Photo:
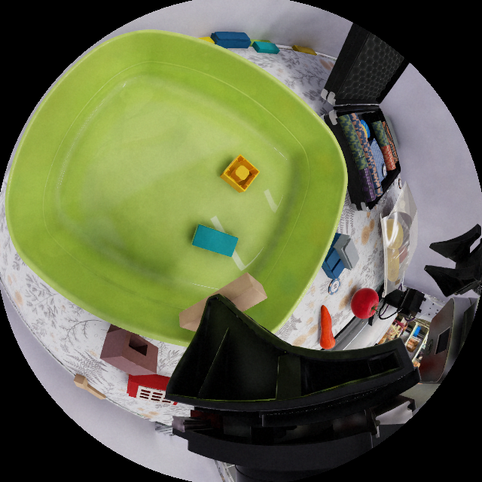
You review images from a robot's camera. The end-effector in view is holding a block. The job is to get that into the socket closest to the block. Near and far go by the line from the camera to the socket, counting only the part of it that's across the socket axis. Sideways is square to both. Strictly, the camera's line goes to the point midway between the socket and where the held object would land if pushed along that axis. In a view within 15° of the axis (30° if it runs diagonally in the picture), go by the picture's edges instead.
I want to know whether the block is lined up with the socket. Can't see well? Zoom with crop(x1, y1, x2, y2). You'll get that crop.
crop(110, 220, 330, 440)
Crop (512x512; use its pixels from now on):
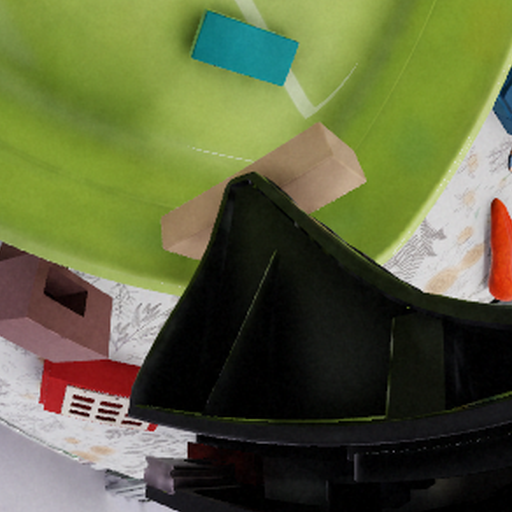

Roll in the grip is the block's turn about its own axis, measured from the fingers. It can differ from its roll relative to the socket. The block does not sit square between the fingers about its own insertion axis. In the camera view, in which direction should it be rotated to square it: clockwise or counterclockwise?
Clockwise

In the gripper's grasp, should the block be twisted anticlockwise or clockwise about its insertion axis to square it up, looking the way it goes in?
Clockwise

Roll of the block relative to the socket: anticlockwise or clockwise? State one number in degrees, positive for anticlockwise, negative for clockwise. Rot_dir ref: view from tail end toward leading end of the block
+11

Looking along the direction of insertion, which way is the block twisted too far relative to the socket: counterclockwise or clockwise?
counterclockwise

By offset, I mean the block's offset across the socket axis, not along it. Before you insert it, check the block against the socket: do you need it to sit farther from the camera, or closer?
Farther

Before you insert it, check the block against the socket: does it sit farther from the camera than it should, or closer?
Closer

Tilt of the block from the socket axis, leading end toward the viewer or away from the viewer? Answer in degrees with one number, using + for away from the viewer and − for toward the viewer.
+11

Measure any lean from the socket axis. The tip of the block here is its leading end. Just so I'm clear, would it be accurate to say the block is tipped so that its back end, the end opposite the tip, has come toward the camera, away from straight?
Yes

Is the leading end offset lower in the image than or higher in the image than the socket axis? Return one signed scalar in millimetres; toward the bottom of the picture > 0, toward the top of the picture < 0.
-8

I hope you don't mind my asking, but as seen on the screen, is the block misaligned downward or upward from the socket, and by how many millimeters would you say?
Upward, 8 mm
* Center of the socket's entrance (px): (66, 292)
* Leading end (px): (184, 241)
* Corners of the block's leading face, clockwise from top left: (159, 216), (204, 233), (209, 264), (161, 249)
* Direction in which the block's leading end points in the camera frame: [-0.81, 0.56, 0.17]
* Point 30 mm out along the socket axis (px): (108, 283)
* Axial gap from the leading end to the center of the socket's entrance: 80 mm
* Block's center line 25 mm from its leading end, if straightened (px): (238, 222)
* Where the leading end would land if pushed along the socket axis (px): (56, 277)
